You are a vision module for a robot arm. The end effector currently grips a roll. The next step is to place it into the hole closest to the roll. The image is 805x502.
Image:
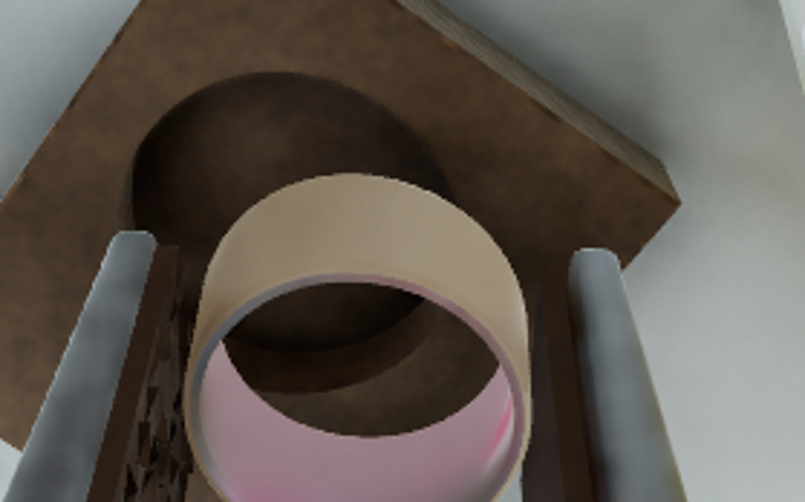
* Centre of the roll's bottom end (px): (363, 316)
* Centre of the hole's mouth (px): (288, 237)
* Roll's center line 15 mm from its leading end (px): (358, 407)
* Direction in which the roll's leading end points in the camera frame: [0.09, -0.44, 0.89]
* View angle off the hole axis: 23 degrees
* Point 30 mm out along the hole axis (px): (265, 369)
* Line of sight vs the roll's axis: 32 degrees
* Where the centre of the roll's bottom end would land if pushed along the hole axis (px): (366, 259)

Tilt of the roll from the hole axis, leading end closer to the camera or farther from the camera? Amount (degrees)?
Closer, 7 degrees

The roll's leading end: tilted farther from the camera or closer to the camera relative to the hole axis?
Closer

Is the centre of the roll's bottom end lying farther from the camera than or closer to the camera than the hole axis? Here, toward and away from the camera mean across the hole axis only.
Farther

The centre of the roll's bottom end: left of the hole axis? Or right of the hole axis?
Right

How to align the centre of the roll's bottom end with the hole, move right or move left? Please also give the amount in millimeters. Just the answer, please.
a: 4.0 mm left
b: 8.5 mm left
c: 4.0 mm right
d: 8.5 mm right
b
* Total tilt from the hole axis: 7 degrees
